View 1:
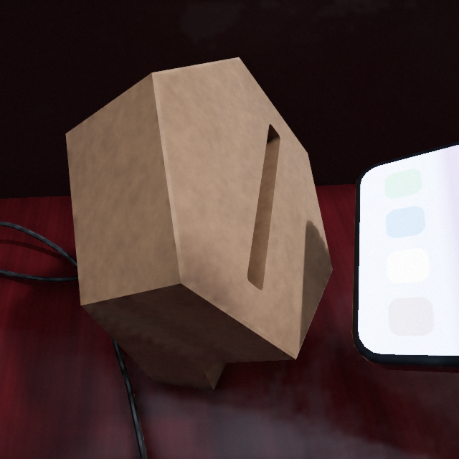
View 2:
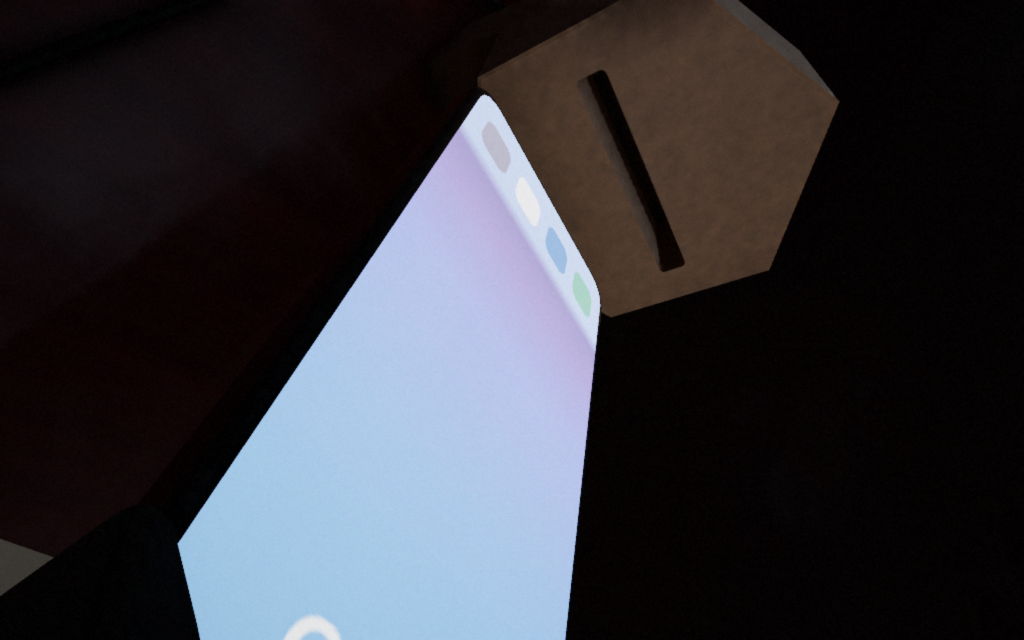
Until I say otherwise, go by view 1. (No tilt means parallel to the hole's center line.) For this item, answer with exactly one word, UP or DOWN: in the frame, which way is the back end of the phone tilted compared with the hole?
DOWN

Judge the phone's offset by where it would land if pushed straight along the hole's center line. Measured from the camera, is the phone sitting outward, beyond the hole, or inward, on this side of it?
Outward

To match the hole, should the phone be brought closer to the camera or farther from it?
Closer

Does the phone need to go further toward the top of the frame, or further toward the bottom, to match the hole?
Further toward the top

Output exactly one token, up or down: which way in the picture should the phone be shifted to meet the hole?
up
